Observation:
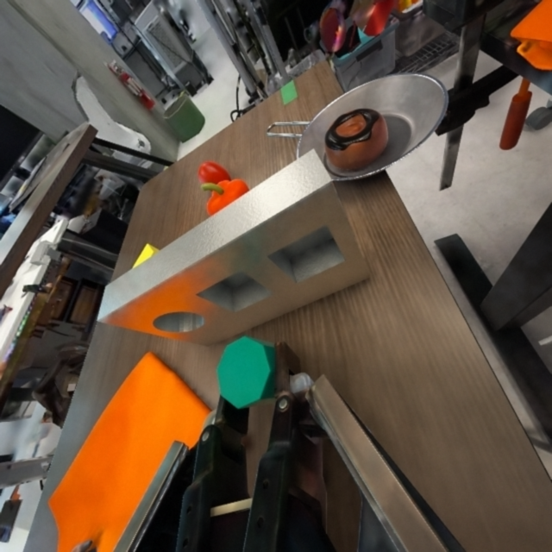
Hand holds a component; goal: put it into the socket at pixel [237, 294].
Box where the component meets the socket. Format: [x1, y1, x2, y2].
[130, 250, 340, 460]
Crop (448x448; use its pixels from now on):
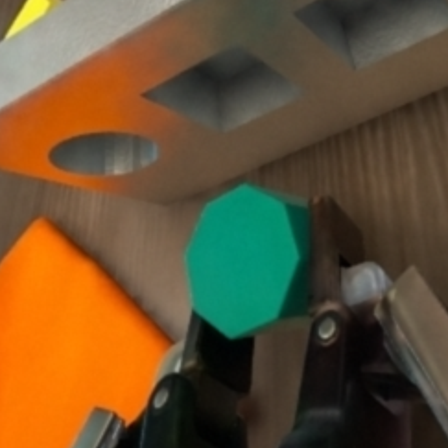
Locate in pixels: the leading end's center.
(264, 202)
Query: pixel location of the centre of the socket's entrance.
(228, 94)
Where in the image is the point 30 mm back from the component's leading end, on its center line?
(288, 299)
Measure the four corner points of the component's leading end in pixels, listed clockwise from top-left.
(201, 206), (248, 180), (317, 198), (276, 219)
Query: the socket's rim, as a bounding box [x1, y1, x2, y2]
[138, 42, 308, 133]
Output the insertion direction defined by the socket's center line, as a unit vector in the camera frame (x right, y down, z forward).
[-0.20, -0.81, 0.55]
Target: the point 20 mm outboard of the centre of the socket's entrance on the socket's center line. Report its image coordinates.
(235, 150)
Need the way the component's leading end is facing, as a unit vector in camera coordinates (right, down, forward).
[-0.29, -0.78, 0.55]
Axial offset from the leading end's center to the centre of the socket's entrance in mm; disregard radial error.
30.8 mm
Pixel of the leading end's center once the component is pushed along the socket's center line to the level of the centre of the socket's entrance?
(251, 119)
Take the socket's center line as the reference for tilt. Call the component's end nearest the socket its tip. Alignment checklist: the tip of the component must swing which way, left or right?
right
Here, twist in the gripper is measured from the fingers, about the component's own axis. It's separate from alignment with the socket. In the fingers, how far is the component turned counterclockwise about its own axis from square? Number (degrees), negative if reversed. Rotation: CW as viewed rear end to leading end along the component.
2
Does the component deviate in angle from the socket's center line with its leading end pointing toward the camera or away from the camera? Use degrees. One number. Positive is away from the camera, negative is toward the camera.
1
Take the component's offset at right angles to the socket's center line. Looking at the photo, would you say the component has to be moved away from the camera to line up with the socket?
No
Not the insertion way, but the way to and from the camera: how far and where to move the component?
19.7 mm closer to the camera
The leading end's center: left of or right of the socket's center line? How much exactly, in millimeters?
Right, 6.6 mm
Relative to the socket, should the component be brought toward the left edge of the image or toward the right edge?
It should be brought toward the left edge.
